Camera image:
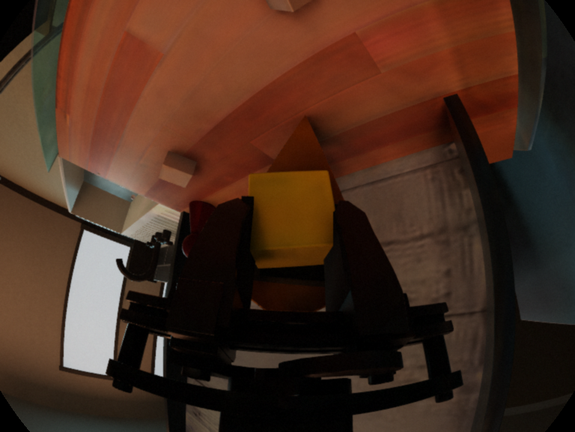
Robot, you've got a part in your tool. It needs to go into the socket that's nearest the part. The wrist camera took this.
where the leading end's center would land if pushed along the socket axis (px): [289, 237]
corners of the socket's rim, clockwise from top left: [262, 206], [331, 211], [328, 281], [252, 274]
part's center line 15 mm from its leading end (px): [290, 222]
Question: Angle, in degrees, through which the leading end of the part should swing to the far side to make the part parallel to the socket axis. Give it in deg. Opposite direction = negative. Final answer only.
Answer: 0.2
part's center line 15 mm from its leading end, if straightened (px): [287, 222]
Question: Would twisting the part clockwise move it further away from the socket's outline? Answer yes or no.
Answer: No
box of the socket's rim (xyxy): [252, 206, 331, 281]
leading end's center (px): [289, 235]
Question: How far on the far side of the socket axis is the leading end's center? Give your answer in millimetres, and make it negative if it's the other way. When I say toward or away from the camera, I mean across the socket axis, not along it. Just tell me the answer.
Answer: 2.3
